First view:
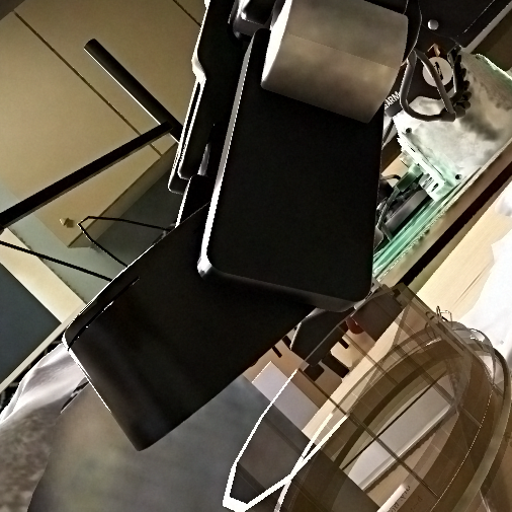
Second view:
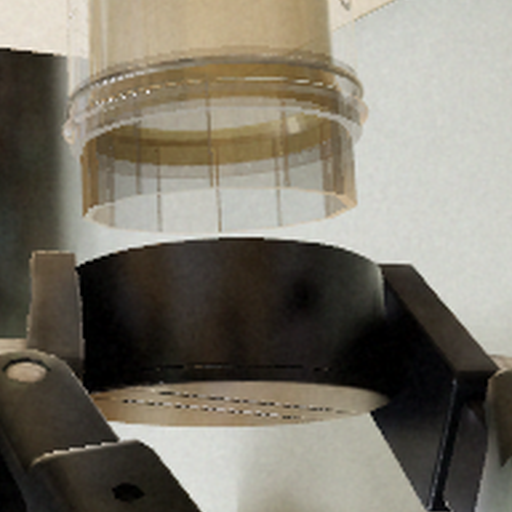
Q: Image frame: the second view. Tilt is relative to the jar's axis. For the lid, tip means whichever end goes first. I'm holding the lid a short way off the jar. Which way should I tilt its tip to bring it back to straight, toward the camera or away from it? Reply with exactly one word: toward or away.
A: toward
